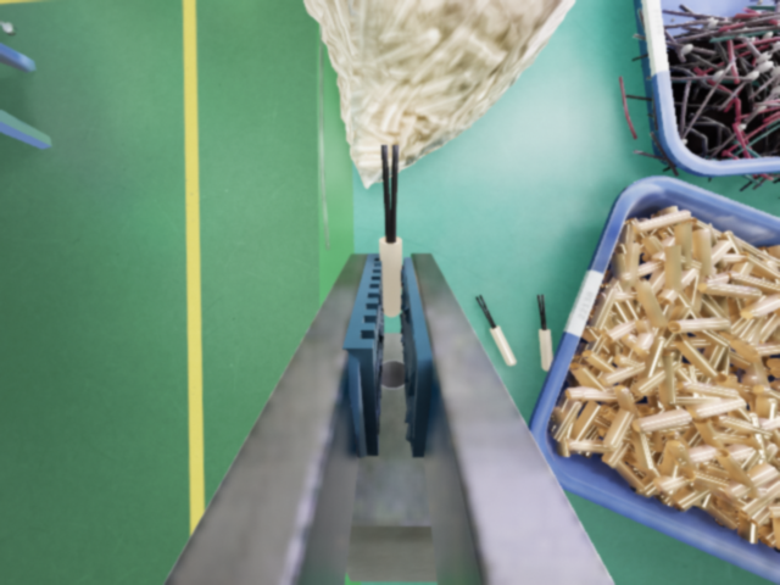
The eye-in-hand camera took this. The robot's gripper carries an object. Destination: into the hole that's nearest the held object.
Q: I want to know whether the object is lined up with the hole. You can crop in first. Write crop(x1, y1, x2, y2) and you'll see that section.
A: crop(280, 200, 490, 410)
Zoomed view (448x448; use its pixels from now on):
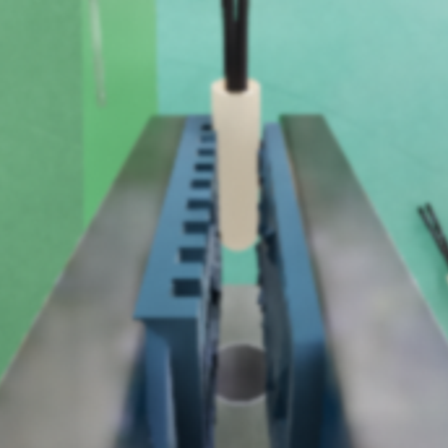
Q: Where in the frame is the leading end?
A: (237, 242)
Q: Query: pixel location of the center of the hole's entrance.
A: (240, 371)
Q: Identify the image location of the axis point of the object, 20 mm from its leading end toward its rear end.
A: (236, 109)
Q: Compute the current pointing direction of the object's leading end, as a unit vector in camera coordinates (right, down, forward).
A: [0.01, 0.85, 0.53]
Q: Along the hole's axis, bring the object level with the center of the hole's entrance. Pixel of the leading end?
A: (241, 357)
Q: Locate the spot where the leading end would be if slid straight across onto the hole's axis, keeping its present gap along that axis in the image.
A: (236, 255)
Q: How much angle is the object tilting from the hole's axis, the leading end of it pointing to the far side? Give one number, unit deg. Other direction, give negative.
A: 1
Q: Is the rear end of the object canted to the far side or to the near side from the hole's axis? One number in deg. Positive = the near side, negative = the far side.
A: 1
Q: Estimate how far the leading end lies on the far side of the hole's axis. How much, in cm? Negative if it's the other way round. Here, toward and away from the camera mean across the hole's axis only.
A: 0.29
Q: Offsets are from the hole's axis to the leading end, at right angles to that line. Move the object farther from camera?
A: No
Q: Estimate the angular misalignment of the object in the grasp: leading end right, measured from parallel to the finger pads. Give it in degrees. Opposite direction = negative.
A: 0
